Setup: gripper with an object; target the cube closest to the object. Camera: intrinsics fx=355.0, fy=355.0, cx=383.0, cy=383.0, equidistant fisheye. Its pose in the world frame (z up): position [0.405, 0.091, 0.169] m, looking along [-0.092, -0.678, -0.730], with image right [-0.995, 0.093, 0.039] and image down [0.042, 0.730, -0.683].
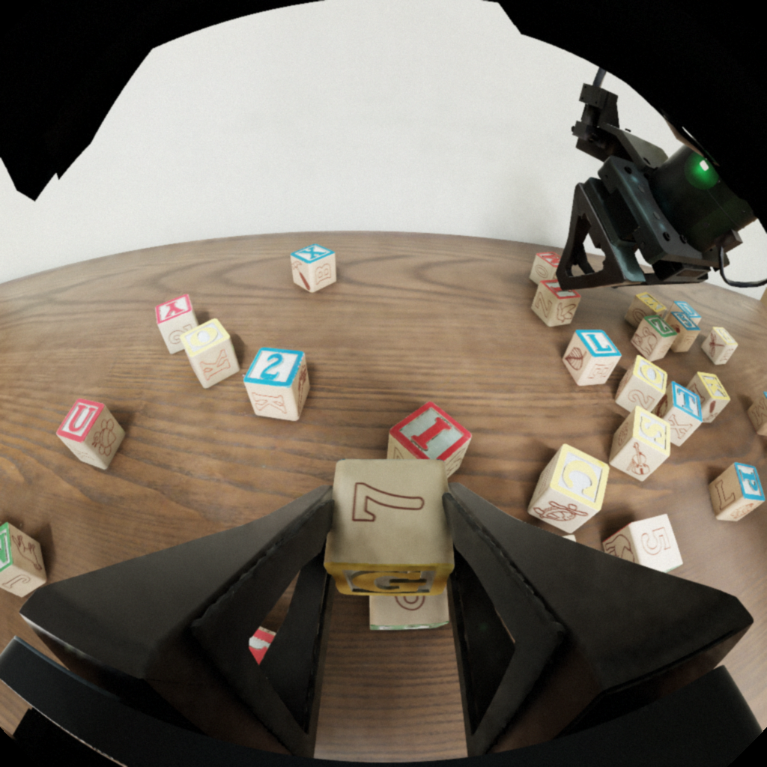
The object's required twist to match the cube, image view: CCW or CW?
CCW
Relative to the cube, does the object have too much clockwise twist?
Yes.
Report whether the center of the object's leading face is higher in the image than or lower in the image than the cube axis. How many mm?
higher, 7 mm
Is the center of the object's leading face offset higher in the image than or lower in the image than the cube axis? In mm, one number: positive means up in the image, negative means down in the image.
7
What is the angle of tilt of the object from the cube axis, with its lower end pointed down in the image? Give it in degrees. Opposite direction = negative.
5
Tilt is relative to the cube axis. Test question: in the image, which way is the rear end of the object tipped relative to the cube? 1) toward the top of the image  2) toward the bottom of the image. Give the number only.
1
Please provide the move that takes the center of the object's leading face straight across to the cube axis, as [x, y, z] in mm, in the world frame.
[-7.5, 8.0, 0.0]
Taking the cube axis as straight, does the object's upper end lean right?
no
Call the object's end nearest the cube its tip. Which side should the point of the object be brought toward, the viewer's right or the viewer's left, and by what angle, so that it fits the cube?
The viewer's left, 4°
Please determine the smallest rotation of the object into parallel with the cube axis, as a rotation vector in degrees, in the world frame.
[-5, -4, 0]
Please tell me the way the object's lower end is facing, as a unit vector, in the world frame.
[-0.07, 0.09, -0.99]
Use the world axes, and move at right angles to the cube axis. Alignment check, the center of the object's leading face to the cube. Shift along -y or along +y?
+y
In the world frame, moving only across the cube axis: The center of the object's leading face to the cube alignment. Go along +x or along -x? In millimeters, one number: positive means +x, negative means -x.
-8
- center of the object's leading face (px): (391, 551)
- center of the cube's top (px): (409, 587)
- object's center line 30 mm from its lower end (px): (389, 508)
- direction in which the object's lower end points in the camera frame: [0.04, 0.74, 0.67]
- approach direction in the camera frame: [-0.04, 0.68, 0.73]
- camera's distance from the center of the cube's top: 14.2 cm
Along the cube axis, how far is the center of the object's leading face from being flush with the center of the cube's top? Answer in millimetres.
Unclear when looking along the axis: about 19 to 34 mm. A side view would help.
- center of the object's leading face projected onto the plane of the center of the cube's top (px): (387, 570)
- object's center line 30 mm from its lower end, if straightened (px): (399, 517)
